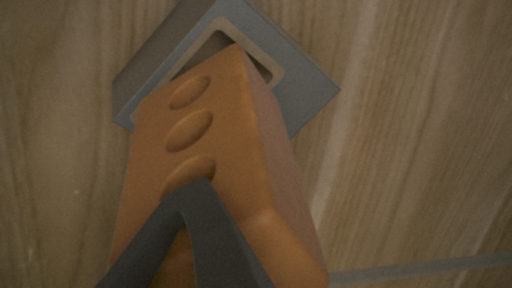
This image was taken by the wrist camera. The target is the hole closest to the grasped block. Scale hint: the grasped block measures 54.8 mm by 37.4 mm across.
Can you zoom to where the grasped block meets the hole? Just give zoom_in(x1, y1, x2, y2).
zoom_in(40, 0, 310, 270)
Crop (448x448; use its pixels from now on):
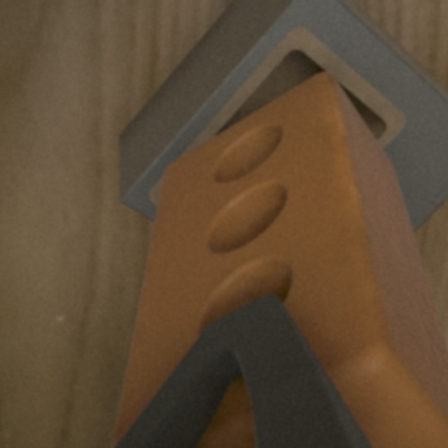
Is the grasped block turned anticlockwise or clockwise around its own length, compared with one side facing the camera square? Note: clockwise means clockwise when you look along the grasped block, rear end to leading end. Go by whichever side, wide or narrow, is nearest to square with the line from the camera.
anticlockwise
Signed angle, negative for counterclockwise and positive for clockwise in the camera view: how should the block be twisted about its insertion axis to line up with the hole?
-14°
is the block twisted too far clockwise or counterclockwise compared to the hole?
clockwise
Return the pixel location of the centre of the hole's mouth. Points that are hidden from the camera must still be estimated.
(279, 158)
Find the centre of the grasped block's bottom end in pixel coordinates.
(280, 165)
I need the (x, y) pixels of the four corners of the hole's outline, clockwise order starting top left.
(295, 44), (390, 126), (266, 255), (165, 191)
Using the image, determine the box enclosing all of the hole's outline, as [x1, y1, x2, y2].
[165, 44, 390, 255]
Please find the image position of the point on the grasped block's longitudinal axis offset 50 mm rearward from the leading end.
(286, 273)
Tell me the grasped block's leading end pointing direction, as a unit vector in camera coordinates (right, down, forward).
[-0.11, -0.57, 0.81]
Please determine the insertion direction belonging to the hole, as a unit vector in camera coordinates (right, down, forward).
[-0.24, -0.55, 0.80]
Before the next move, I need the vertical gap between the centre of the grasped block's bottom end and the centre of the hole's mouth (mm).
6 mm
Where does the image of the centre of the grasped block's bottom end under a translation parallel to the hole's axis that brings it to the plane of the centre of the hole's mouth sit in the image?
(277, 156)
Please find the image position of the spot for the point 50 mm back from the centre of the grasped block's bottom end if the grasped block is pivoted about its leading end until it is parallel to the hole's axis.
(316, 267)
